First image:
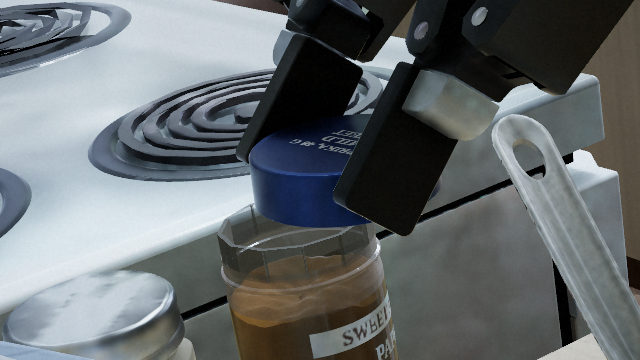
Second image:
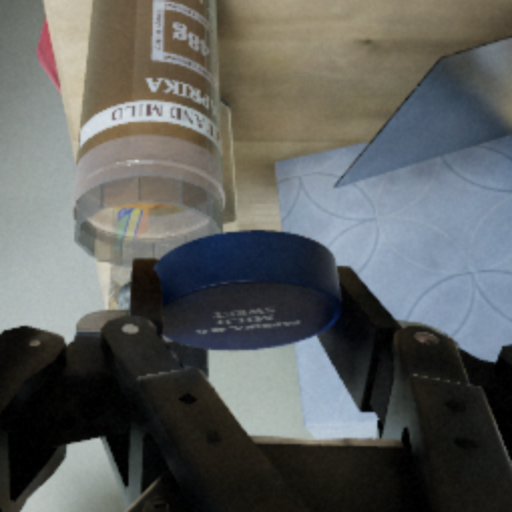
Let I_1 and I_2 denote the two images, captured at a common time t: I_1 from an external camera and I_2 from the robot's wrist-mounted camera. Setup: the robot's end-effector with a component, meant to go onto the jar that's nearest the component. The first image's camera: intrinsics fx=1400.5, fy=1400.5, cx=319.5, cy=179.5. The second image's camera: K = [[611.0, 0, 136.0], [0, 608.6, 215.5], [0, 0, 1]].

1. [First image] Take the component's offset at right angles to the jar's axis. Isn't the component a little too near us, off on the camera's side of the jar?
Yes

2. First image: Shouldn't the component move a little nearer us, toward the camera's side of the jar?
No

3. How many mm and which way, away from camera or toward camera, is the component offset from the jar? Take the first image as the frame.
20 mm toward the camera.

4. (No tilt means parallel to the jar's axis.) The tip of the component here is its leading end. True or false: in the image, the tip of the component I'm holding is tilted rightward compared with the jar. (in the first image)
False

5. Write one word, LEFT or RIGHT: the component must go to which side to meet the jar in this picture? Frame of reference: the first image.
LEFT
